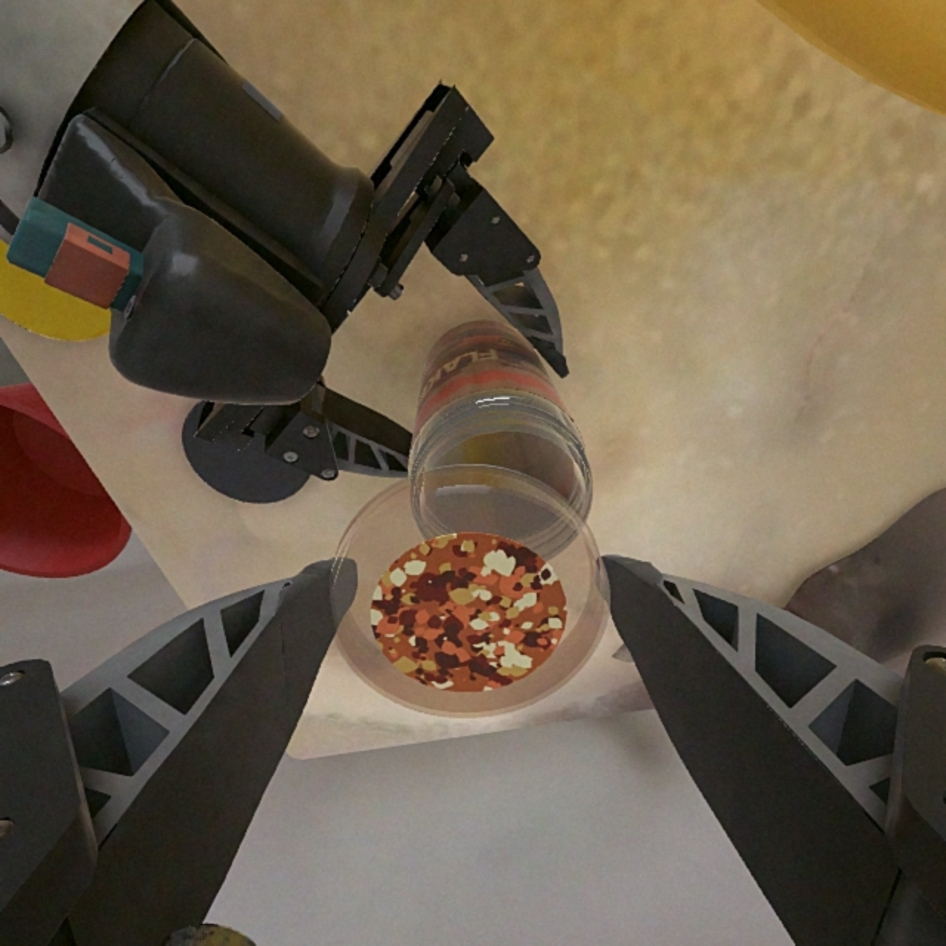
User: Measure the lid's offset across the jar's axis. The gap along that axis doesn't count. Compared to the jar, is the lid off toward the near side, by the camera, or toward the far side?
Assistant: Toward the near side, 4.1 mm.

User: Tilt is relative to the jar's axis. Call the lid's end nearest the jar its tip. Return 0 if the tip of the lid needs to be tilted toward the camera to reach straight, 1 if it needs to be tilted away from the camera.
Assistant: 0

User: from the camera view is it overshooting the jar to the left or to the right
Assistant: to the left

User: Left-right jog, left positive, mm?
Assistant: -12.1 mm

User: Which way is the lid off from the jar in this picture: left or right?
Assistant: left
